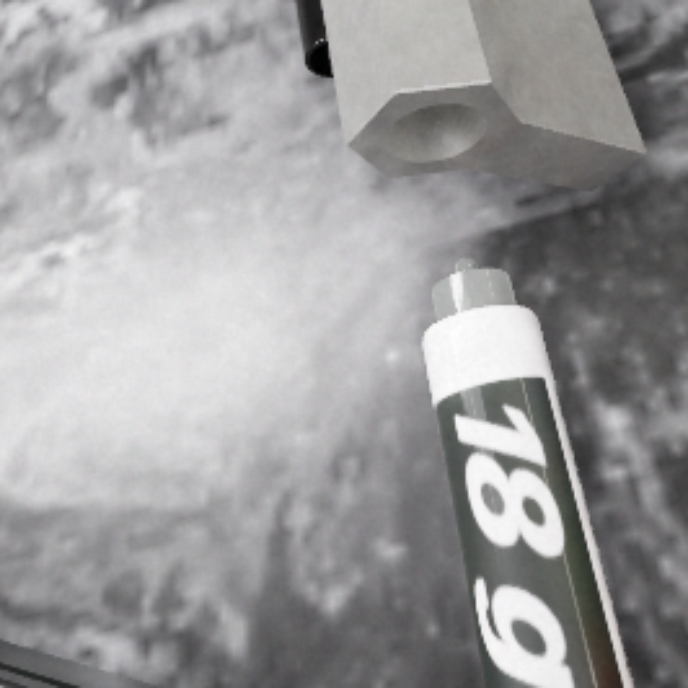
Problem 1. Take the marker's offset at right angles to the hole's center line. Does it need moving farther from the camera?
Yes.
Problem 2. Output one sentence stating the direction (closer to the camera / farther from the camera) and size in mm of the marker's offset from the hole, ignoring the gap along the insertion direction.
The marker is 4.9 mm closer to the camera.
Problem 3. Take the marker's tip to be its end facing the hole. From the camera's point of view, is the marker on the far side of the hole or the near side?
The near side
